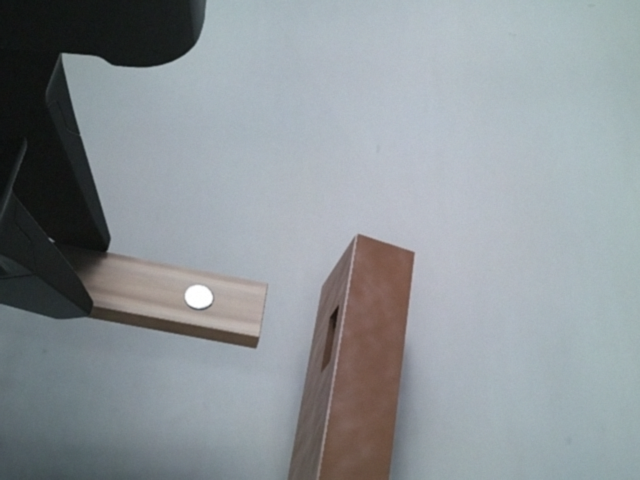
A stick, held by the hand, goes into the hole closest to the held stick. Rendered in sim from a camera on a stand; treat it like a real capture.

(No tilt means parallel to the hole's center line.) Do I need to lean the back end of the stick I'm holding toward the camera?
Yes.
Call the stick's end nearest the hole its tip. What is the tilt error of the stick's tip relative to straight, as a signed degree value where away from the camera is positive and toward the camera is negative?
-5°
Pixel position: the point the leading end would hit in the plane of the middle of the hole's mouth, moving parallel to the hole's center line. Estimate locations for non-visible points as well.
(331, 337)
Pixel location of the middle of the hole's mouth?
(329, 338)
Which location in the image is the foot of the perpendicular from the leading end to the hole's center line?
(260, 317)
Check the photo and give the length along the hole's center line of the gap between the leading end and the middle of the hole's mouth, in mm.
20
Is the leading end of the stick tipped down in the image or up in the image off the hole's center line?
up
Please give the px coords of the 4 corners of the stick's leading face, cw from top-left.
(268, 282), (259, 337), (256, 349), (265, 294)
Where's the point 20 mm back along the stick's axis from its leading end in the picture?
(190, 302)
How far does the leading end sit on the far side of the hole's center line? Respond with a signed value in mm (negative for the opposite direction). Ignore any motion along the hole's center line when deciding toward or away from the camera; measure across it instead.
-2
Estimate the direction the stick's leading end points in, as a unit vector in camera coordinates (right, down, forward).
[0.98, 0.19, 0.09]
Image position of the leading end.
(262, 315)
